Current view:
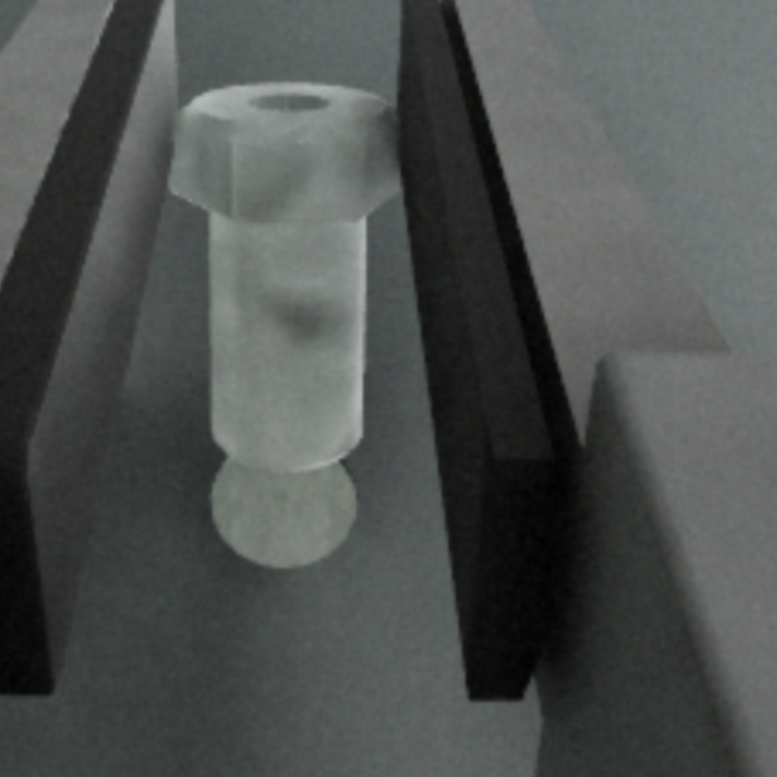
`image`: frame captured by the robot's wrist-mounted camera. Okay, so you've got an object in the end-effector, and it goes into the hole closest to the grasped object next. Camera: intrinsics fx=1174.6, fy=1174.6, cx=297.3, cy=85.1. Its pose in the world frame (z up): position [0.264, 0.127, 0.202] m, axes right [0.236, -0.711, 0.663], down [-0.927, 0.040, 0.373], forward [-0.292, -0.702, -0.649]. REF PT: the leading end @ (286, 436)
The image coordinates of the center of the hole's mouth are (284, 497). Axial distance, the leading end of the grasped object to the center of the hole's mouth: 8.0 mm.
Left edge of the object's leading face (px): (211, 437)
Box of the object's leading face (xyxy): [211, 402, 361, 476]
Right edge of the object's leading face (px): (362, 436)
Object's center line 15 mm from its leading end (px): (288, 241)
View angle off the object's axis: 62°
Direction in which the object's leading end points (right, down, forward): [-0.01, 0.98, 0.20]
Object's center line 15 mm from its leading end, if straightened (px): (284, 306)
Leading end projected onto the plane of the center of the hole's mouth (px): (288, 494)

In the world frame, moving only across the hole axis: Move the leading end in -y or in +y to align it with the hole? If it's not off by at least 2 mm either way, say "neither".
neither

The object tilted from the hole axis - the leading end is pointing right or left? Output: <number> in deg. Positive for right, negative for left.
-2

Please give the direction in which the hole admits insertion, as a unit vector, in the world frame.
[-0.89, -0.43, -0.14]

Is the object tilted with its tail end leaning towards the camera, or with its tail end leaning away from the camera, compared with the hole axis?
Away

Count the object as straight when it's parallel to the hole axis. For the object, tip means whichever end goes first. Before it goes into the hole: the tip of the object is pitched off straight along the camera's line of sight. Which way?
Toward the lens

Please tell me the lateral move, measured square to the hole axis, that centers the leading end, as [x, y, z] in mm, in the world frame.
[-0.2, 0.4, 0.0]
